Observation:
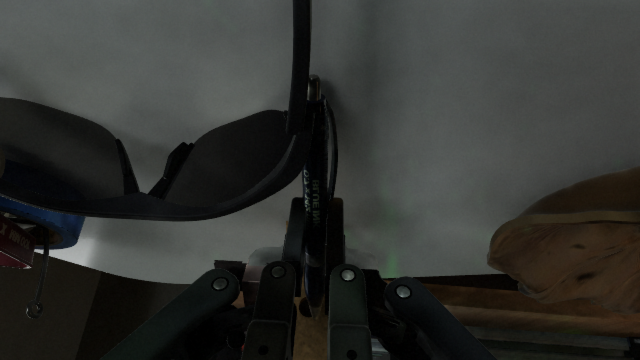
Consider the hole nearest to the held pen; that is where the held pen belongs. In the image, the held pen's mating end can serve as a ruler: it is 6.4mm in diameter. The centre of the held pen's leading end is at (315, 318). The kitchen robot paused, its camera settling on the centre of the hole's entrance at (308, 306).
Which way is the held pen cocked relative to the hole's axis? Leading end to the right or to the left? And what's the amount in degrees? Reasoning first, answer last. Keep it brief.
Leading end at (315, 318)
50 mm back along its center line: (315, 260)
If it were straight, that would be at (322, 303)
The difference has a component of 6.6 px to the left
At about 2.15 px/mm, that's 6.6 / 2.15 = 3.1 mm
Its tail end leans asin(3.1 / 50) = 4° that way, so its leading end points to the right
So: Right, 4°

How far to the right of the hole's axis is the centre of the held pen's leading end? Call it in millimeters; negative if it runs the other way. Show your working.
Leading end at (315, 318), hole at (308, 306)
Gap along the axis ≈ 6.1 mm
Pushed straight in, it lands at (314, 320)
Its miss has a component of 6.3 px to the right
Scale that way ≈ 1.73 px/mm
Offset = 6.3 / 1.73 = 3.6 mm
So: 3.6

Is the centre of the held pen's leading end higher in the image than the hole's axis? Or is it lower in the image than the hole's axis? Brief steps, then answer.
Leading end at (315, 318), hole at (308, 306)
Gap along the axis ≈ 6.1 mm
Pushed straight in, it lands at (314, 320)
Its miss has a component of 13.5 px toward the bottom of the picture
Scale that way ≈ 1.81 px/mm
Offset = 13.5 / 1.81 = 7.5 mm
So: Lower

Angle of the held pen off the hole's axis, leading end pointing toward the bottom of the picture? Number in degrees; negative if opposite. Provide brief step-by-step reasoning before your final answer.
Leading end at (315, 318)
50 mm back along its center line: (315, 260)
If it were straight, that would be at (322, 303)
The difference has a component of 45.7 px toward the top of the picture
At about 2.17 px/mm, that's 45.7 / 2.17 = 21.1 mm
Its tail end leans asin(21.1 / 50) = 25° that way, so its leading end points toward the bottom of the picture
So: 25
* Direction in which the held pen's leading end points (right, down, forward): [0.00, 0.78, 0.62]
